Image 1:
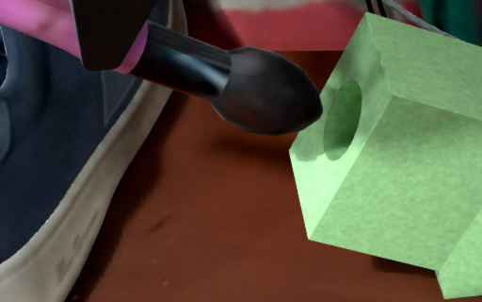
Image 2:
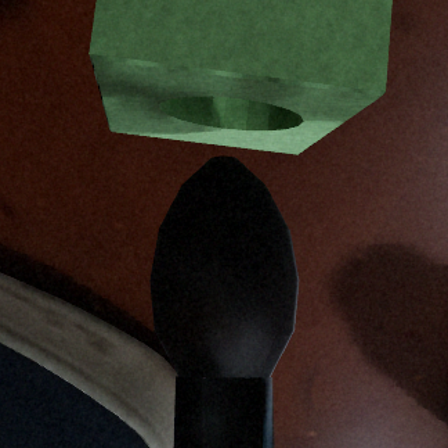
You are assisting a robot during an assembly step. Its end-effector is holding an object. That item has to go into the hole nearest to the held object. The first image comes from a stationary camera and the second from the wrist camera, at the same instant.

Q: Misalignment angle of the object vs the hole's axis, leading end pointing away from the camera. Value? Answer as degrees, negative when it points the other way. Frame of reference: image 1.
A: 9

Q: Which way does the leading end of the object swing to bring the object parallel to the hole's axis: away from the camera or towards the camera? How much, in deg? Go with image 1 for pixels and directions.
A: towards, 9 deg

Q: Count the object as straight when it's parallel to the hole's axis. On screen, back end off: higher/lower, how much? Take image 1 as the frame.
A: Higher, 4°

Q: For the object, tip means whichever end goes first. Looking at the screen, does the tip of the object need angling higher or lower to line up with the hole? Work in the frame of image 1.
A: Higher

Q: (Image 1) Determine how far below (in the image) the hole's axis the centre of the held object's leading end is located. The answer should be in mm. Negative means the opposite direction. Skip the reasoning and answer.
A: -0.3
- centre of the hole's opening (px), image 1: (342, 120)
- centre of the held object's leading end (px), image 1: (318, 112)
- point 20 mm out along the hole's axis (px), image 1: (287, 105)
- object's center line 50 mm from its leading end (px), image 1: (188, 65)
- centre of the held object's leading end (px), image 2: (223, 159)
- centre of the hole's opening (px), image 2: (230, 115)
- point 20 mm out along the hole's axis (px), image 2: (219, 218)
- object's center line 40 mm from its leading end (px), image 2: (223, 379)
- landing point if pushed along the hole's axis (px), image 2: (228, 114)
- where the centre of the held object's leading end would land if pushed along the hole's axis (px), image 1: (341, 119)

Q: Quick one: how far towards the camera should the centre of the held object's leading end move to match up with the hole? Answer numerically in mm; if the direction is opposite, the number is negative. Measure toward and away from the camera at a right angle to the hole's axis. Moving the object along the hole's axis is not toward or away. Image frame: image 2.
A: -0.1
